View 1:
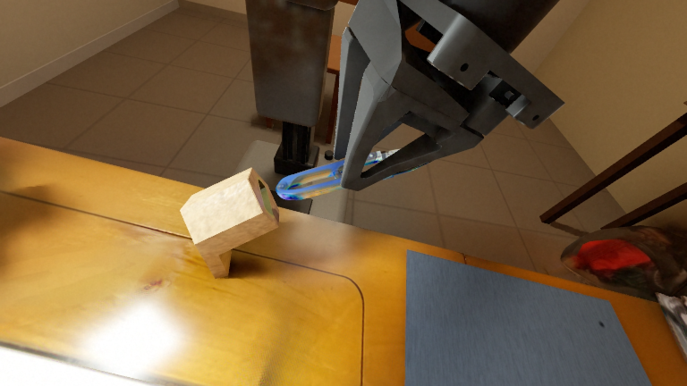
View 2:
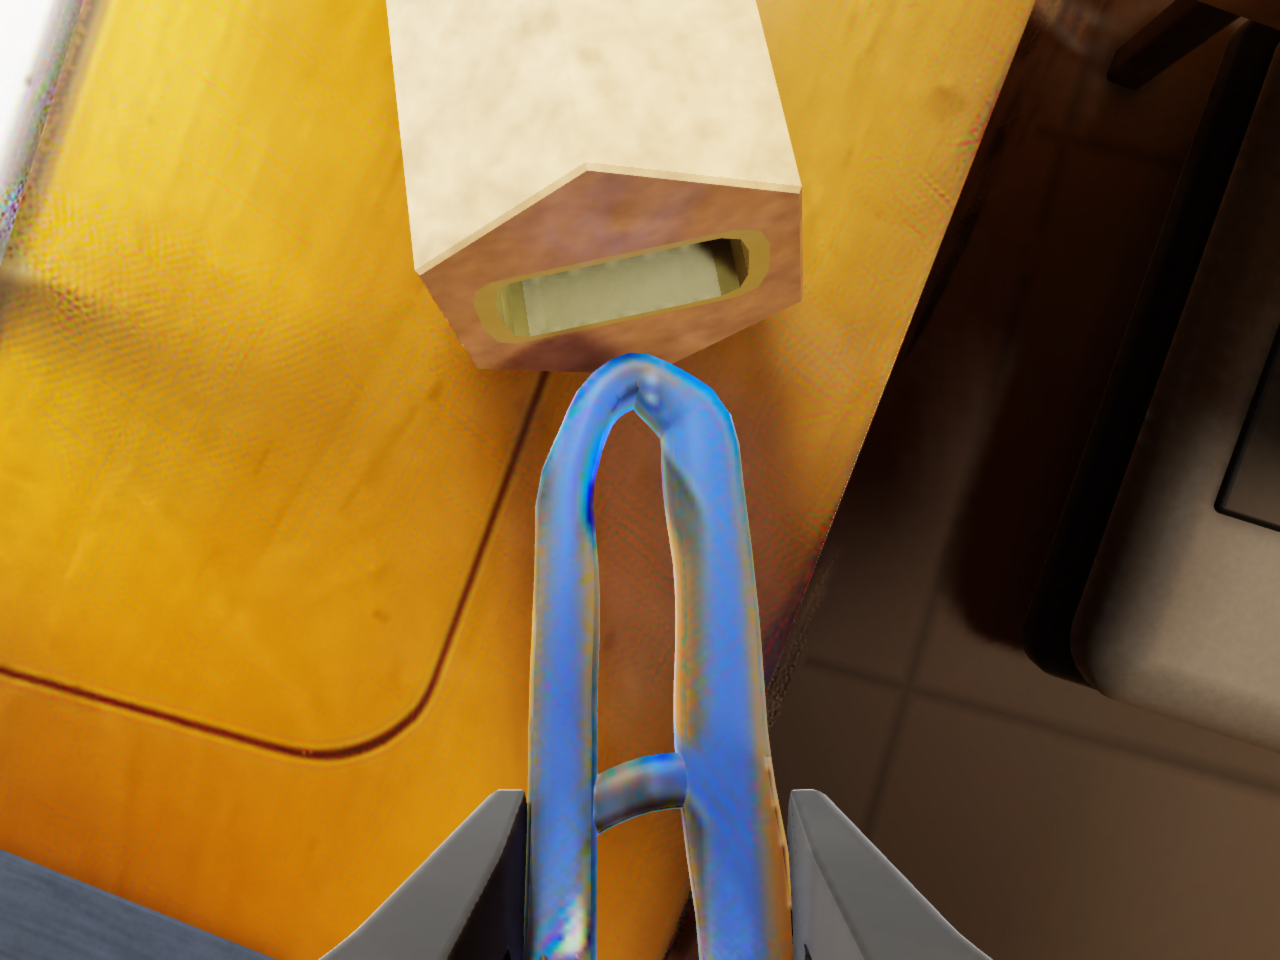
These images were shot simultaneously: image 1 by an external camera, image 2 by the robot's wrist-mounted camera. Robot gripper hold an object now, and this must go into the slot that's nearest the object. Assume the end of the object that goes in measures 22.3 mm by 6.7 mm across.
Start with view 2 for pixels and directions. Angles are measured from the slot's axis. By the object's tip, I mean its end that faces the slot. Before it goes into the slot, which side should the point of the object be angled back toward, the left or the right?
It should be angled back toward the left.

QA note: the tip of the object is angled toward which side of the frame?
Right

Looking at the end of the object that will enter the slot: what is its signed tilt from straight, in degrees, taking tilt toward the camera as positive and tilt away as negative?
6°

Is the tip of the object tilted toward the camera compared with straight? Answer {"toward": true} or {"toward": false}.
{"toward": true}

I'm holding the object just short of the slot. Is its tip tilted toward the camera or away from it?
Toward the camera.

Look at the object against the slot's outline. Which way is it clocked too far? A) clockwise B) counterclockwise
A

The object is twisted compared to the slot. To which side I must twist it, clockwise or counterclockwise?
Counterclockwise

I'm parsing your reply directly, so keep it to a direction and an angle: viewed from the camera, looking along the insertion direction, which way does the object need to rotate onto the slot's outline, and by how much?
counterclockwise 8°
